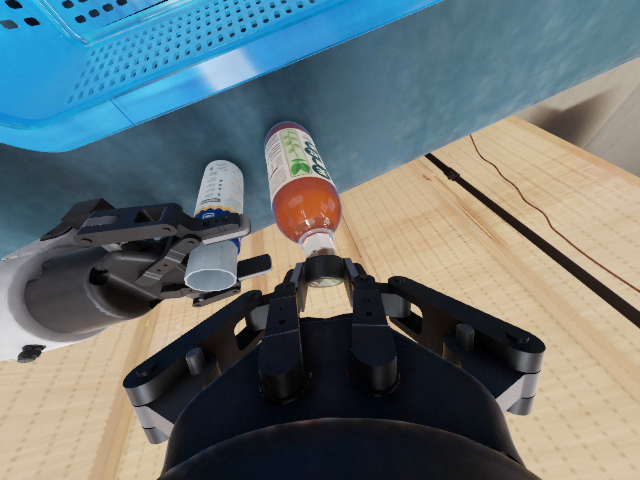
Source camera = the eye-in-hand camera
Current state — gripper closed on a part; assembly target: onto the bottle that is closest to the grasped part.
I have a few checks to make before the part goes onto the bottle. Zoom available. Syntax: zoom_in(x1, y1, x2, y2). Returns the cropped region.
zoom_in(280, 220, 380, 320)
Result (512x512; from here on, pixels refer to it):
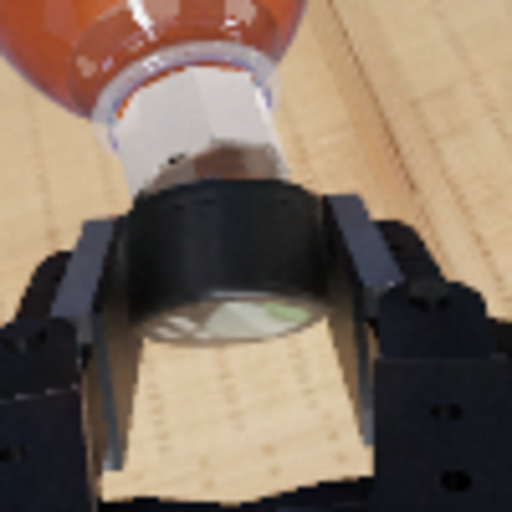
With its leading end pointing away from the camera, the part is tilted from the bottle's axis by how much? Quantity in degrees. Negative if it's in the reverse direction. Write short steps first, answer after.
If it were straight, the part would be seen about 60° from end-on
It's seen about 69° from end-on
Its tail end leans 69 - 60 = 9° farther from the camera, so its leading end points closer to the camera
Answer: -9
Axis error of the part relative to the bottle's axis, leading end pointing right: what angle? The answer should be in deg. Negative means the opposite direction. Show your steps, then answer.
Leading end at (221,214)
10 mm back along its center line: (227,277)
If it were straight, that would be at (238,271)
The difference has a component of 12.0 px left
At about 6.75 px/mm, that's 12.0 / 6.75 = 1.8 mm
Its tail end leans asin(1.8 / 10) = 10° that way, so its leading end points right
Answer: 10
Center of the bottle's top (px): (212,187)
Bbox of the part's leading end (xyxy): [121, 174, 320, 248]
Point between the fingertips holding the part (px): (228,278)
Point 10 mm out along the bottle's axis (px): (229,242)
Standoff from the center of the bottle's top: 3.9 mm
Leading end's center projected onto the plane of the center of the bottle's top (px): (215,194)
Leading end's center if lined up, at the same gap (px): (219,208)
